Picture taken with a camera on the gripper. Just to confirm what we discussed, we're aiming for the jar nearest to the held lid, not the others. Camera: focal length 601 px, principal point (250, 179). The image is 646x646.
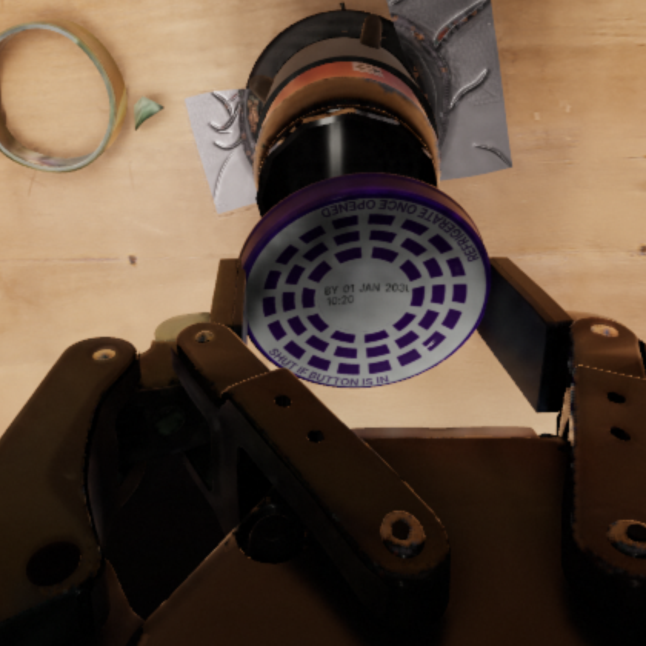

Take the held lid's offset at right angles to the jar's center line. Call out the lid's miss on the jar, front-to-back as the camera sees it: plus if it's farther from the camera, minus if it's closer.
+7.0 mm
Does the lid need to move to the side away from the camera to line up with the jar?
No
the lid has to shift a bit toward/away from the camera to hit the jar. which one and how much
toward, 7.0 mm
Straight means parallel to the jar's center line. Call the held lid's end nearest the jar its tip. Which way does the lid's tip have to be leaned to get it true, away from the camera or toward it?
Away
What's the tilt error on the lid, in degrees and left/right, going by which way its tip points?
6.0° left
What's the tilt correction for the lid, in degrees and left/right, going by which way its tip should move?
6.0° right
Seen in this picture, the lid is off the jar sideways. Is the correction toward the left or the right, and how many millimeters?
Toward the left, 2.0 mm
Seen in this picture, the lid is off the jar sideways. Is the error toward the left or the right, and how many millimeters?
Toward the right, 2.0 mm
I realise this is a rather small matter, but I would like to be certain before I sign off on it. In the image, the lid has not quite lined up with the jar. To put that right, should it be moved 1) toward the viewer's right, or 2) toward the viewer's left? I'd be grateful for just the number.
2
